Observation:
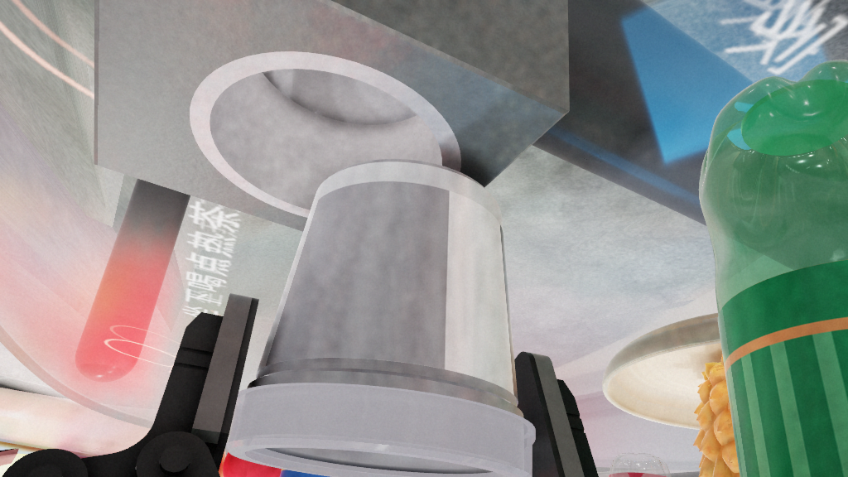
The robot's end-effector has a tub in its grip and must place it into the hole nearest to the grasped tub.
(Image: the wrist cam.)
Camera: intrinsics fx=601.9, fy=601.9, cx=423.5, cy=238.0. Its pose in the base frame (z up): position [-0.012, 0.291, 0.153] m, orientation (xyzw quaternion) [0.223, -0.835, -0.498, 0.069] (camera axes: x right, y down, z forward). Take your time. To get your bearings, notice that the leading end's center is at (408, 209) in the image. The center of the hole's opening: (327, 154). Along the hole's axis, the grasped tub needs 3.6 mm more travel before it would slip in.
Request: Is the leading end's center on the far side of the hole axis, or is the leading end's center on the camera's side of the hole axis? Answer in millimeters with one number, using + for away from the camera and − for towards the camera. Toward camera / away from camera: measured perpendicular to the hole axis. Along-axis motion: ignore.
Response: 13

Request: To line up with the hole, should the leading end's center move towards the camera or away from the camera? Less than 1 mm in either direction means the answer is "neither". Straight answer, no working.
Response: towards

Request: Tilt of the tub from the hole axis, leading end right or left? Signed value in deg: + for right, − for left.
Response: -2

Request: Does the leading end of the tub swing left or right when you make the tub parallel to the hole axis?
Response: right

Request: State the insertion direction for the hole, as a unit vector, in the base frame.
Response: [0.00, 0.00, -1.00]

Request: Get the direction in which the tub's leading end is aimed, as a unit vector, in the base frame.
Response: [0.04, -0.04, -1.00]

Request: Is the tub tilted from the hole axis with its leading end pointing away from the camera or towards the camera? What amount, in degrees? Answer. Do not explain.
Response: towards, 3 degrees

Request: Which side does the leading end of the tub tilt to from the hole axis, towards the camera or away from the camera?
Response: towards

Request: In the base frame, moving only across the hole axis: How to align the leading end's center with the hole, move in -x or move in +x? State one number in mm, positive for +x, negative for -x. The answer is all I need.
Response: 27

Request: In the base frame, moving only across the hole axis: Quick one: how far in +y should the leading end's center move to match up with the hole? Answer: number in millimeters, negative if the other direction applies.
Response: -6
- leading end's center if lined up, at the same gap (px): (324, 165)
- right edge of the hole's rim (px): (439, 176)
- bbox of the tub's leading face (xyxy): [318, 157, 499, 249]
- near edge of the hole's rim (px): (333, 72)
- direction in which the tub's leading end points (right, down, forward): [0.09, -0.89, 0.45]
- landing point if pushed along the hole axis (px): (410, 198)
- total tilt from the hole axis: 3 degrees
